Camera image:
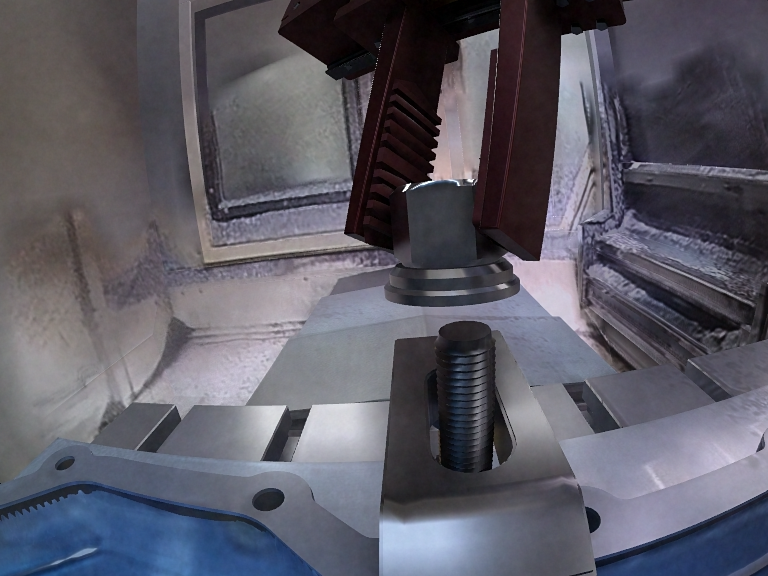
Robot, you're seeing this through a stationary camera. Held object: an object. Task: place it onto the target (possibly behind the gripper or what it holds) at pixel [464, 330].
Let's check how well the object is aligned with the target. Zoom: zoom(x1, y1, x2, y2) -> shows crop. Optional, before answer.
zoom(330, 170, 570, 410)
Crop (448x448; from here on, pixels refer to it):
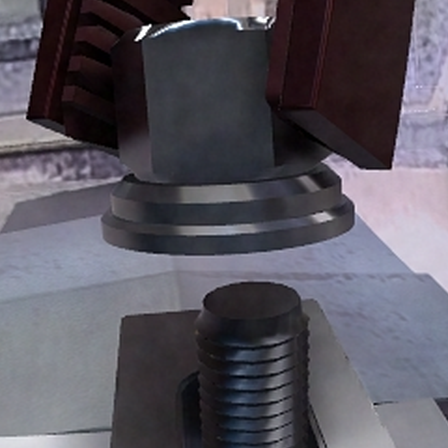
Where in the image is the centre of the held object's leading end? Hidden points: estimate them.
(228, 225)
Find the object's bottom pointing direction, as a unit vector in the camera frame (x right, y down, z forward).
[0.09, 0.98, 0.17]
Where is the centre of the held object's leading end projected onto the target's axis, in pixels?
(248, 230)
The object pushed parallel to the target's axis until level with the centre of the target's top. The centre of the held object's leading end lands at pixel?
(232, 292)
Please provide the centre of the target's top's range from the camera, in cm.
9.5 cm
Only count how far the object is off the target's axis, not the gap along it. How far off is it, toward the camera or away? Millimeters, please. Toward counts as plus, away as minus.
-2.5 mm
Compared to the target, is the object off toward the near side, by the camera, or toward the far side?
Toward the far side, 2.5 mm.
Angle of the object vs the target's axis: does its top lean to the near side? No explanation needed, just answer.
no
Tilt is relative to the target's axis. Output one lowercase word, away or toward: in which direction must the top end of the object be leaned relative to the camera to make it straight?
toward
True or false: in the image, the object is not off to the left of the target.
False
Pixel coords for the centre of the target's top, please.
(251, 299)
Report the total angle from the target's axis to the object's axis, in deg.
6 degrees
